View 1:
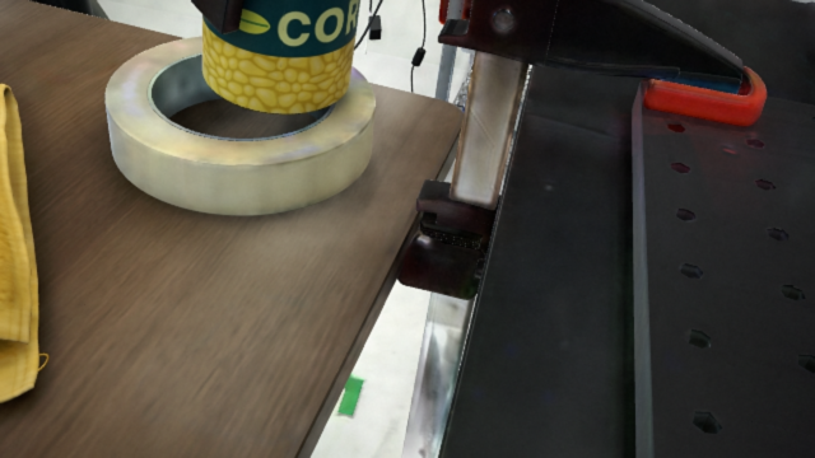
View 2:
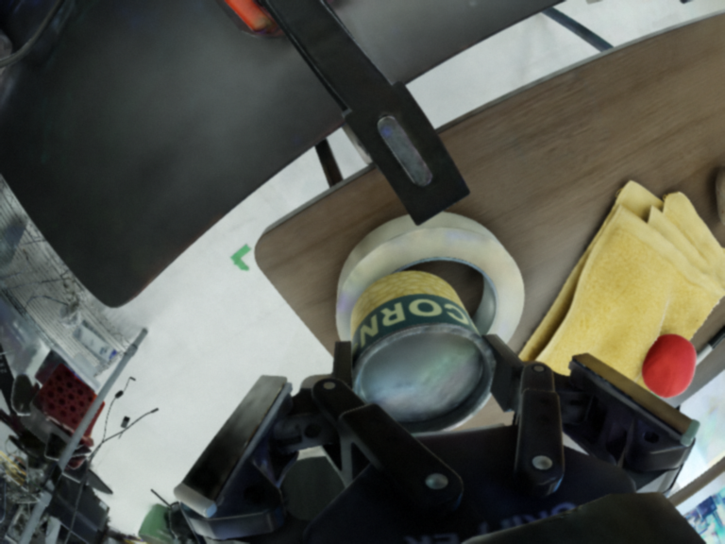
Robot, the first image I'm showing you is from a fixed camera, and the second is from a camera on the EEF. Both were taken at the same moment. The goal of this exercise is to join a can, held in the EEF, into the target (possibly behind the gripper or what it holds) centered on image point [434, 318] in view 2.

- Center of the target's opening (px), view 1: (243,91)
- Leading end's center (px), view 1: (277,73)
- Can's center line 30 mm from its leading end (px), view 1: (281,10)
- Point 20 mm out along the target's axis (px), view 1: (243,48)
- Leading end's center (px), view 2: (407,322)
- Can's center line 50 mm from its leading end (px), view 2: (422,380)
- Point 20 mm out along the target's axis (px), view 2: (440,340)
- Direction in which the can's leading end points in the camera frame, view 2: [-0.03, -0.40, 0.92]
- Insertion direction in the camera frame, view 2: [-0.02, -0.48, 0.88]
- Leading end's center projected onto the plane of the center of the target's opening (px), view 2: (406,317)
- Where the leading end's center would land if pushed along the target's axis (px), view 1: (276,83)
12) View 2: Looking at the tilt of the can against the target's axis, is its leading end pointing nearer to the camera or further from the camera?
Further
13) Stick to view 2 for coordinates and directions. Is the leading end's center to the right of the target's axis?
No
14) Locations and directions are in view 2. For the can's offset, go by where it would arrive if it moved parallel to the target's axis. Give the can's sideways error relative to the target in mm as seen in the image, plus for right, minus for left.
-15.2 mm
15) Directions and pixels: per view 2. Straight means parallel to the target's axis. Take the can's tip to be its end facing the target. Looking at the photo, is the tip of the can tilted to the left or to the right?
To the left.
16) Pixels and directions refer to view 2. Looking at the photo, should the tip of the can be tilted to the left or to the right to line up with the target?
To the right.
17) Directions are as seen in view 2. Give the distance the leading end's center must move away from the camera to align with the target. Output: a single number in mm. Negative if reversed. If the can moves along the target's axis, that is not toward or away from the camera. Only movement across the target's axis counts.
+6.1
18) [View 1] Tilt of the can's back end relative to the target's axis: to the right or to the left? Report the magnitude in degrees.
Right, 2°
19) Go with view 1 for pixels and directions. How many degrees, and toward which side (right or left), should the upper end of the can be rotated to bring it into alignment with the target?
2° to the left
